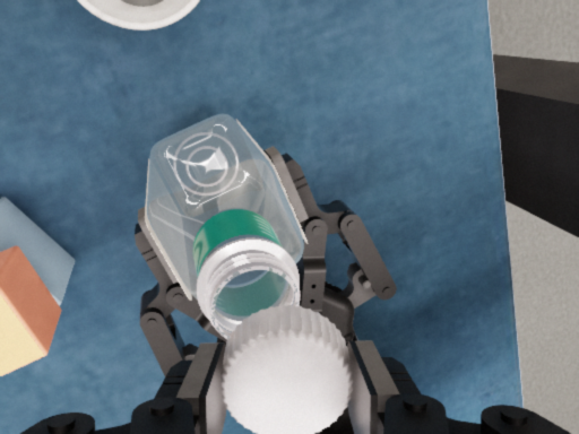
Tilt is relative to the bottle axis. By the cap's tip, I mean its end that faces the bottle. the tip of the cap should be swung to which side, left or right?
left
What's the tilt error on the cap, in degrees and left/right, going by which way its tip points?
12° right
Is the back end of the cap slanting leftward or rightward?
It slants leftward.
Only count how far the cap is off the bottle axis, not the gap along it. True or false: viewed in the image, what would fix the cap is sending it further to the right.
False
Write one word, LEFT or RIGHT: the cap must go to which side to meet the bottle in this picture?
LEFT
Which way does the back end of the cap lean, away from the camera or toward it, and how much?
Toward the camera, 4 degrees.
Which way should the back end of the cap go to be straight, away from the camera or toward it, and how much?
Away from the camera, 4 degrees.
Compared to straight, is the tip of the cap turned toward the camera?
No
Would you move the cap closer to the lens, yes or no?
Yes
